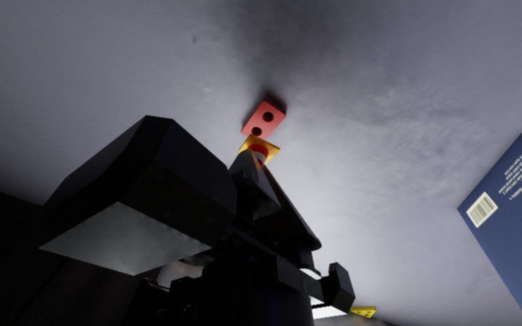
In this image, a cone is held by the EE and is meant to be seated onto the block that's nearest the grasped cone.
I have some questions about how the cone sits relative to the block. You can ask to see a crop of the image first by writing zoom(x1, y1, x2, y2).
zoom(210, 50, 340, 180)
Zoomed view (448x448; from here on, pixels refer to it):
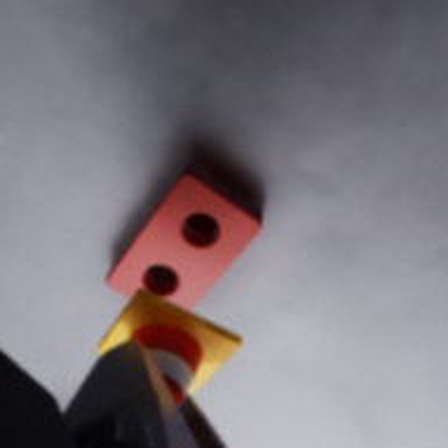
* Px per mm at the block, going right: 3.7
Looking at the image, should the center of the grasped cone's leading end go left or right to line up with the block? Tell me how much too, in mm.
Left, 3.0 mm
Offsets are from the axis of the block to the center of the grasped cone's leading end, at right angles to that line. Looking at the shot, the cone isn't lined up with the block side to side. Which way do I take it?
Left
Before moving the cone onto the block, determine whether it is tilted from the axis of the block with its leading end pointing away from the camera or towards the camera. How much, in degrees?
Towards, 14 deg
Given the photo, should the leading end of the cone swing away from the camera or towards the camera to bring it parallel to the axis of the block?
Away
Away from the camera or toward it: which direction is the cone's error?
Away from the camera.
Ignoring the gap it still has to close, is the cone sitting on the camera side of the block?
No
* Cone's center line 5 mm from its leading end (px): (163, 357)
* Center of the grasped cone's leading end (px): (168, 341)
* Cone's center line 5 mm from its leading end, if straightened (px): (164, 353)
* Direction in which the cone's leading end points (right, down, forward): [0.21, -0.80, 0.57]
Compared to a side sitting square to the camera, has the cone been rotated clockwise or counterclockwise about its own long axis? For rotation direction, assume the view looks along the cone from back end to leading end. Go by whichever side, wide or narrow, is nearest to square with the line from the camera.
Clockwise
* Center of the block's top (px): (180, 256)
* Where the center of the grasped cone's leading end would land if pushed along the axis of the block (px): (185, 278)
